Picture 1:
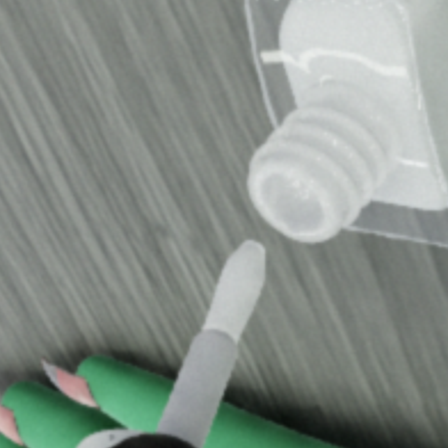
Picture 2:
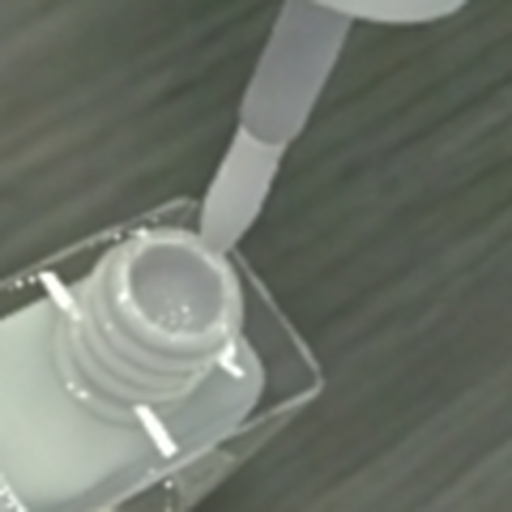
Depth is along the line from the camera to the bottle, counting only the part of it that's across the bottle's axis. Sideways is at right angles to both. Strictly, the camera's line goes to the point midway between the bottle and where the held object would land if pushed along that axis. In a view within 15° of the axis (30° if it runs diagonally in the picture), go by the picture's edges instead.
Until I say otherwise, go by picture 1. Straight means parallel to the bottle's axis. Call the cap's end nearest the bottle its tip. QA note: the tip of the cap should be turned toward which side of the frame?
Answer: Right
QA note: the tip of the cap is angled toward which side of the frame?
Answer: Left
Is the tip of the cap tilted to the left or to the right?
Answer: The tip is tilted to the left.
